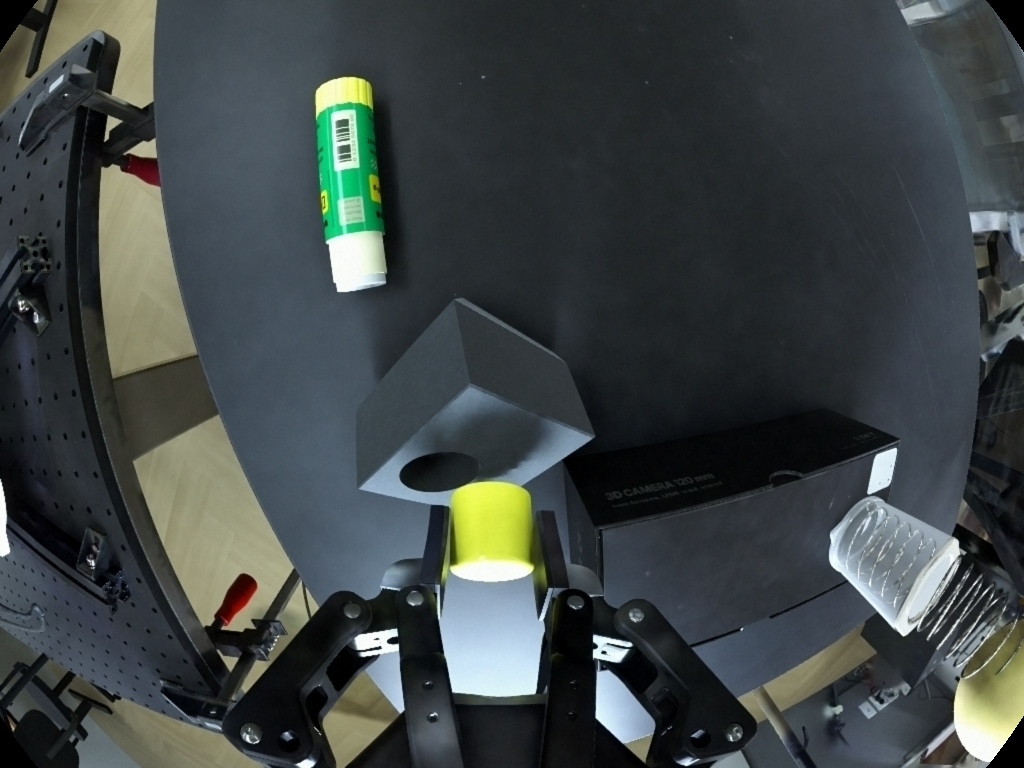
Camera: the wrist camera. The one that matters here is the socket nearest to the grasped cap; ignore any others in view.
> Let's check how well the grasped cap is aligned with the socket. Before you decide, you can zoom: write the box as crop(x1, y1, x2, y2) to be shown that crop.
crop(250, 360, 560, 670)
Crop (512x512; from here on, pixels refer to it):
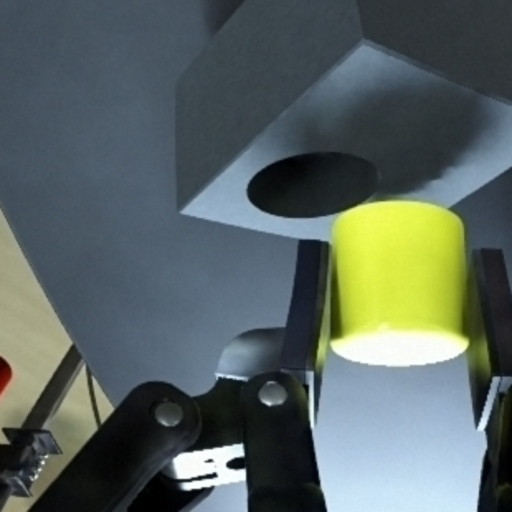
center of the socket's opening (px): (314, 187)
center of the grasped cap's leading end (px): (398, 230)
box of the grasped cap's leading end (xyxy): [332, 200, 463, 255]
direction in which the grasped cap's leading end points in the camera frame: [-0.03, -0.76, 0.65]
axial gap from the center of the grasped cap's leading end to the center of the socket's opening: 12 mm
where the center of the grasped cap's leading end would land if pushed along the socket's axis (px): (388, 185)
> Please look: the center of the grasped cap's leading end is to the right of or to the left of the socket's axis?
right
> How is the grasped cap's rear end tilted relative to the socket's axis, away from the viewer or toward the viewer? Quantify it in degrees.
toward, 1.0 deg
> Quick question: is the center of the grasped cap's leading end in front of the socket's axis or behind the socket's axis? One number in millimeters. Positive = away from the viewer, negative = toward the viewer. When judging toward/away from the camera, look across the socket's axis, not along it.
+5
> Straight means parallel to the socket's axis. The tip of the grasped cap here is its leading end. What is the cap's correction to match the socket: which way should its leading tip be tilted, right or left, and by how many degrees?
Left, 10.4 degrees
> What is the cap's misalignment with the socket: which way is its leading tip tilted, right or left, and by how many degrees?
Right, 10.4 degrees
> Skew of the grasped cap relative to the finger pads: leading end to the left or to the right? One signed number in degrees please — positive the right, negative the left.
-1.7
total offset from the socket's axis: 18 mm
